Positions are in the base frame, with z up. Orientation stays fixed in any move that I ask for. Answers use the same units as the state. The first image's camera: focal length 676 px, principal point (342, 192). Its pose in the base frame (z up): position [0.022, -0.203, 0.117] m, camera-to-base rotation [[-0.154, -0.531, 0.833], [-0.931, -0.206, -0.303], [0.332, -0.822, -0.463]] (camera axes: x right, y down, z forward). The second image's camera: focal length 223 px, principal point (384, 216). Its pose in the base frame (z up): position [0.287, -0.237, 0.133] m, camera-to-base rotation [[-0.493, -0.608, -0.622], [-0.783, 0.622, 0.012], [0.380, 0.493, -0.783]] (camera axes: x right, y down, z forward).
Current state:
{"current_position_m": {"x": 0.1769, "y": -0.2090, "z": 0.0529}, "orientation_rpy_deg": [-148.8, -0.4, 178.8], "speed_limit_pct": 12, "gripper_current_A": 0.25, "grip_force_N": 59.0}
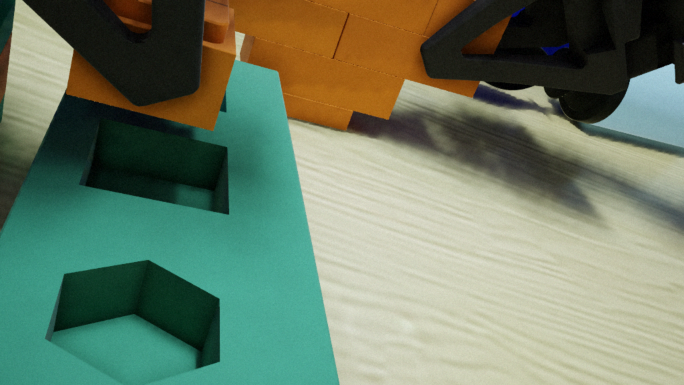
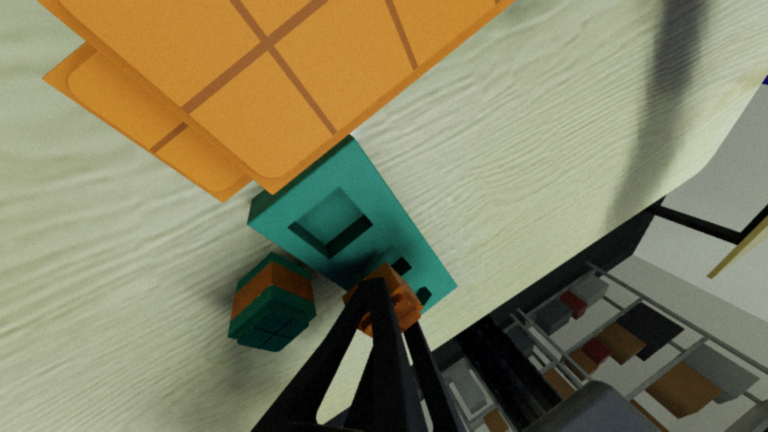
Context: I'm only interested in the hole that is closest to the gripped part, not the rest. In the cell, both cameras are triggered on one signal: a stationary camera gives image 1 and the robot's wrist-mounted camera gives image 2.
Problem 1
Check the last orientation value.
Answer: [-148.8, -0.4, 178.8]
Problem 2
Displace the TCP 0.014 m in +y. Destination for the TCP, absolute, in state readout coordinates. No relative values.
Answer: {"x": 0.1769, "y": -0.1950, "z": 0.0529}
